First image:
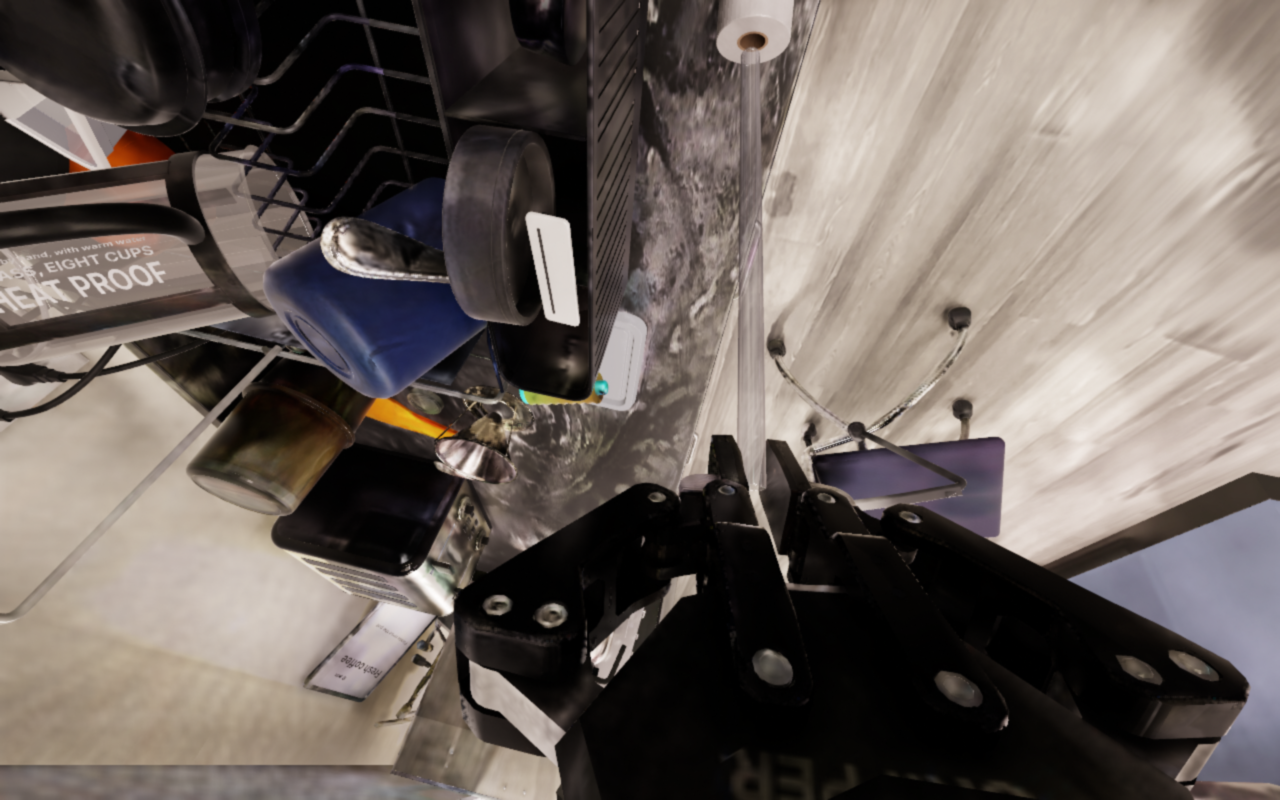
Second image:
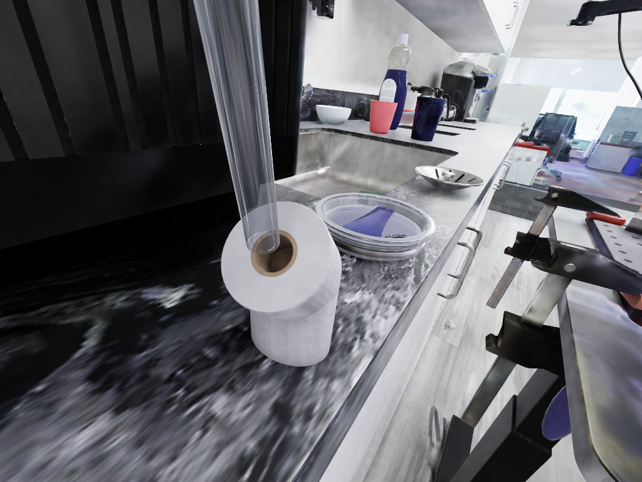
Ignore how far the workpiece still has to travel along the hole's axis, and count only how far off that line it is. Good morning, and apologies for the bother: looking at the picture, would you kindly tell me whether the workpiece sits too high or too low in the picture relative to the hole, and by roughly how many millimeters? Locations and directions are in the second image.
Too high, by 1 mm
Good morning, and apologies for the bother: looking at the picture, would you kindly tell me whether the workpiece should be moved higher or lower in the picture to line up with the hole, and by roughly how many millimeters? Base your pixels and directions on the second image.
Lower, by 1 mm
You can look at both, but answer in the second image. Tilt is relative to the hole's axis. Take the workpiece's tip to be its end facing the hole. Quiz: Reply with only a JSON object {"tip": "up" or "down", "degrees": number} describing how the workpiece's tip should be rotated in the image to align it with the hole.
{"tip": "up", "degrees": 23}
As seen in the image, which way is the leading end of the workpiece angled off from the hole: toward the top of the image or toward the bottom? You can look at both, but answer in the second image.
bottom
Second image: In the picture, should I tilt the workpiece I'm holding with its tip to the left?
No
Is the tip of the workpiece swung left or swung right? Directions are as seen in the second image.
It's swung left.
